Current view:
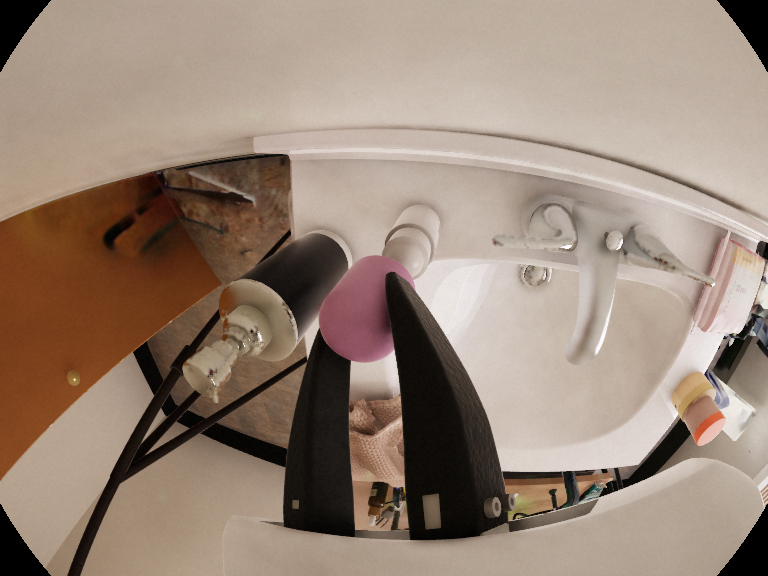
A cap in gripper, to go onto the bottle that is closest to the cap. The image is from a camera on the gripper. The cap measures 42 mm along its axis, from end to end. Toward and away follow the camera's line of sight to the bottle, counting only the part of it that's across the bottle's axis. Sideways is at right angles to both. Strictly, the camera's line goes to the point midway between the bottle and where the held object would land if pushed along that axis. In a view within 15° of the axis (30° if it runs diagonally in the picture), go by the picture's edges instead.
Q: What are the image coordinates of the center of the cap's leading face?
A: (379, 288)

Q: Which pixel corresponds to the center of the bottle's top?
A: (402, 265)

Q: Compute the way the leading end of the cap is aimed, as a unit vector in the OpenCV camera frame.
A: [0.25, -0.47, 0.84]

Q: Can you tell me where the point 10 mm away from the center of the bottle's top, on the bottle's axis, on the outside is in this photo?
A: (399, 271)

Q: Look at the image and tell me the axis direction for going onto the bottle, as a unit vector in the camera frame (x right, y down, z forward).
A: [0.20, -0.42, 0.88]

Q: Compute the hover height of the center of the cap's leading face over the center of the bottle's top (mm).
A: 34.0

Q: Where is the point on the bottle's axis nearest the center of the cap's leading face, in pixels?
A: (391, 289)

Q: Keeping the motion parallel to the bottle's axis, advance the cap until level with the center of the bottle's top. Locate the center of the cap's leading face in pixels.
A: (392, 264)

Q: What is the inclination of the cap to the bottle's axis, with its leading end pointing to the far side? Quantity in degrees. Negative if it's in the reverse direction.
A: -5

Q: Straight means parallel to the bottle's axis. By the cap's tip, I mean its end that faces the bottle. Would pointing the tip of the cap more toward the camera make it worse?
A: Yes

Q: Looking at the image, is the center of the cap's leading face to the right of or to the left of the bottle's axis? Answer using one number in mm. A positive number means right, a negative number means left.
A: -5.7

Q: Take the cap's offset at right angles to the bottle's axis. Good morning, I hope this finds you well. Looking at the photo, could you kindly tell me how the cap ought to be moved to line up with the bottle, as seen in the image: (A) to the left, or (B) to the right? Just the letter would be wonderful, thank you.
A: B

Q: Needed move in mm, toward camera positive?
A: 2.5 mm

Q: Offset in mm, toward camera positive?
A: -2.5 mm
